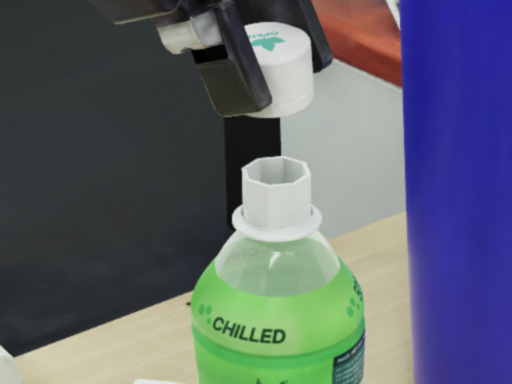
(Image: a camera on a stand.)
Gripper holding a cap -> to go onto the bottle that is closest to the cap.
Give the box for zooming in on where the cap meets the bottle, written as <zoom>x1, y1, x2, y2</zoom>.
<zoom>130, 0, 380, 250</zoom>
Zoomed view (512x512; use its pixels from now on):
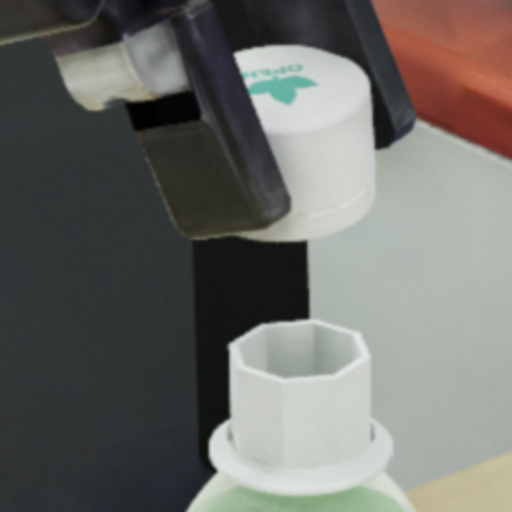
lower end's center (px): (285,196)
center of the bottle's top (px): (299,350)
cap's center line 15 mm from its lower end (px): (282,116)
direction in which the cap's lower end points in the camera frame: [0.04, 0.83, 0.56]
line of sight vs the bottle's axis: 64°
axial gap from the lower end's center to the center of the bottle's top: 31.4 mm
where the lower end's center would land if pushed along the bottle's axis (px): (287,365)
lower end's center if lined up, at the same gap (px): (297,182)
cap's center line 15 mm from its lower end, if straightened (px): (284,111)
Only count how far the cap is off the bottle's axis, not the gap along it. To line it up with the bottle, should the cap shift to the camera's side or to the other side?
the other side
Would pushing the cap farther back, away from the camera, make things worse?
No
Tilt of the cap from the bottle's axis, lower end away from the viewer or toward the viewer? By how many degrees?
7° away
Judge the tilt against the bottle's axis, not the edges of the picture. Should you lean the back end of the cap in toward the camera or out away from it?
away
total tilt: 7°
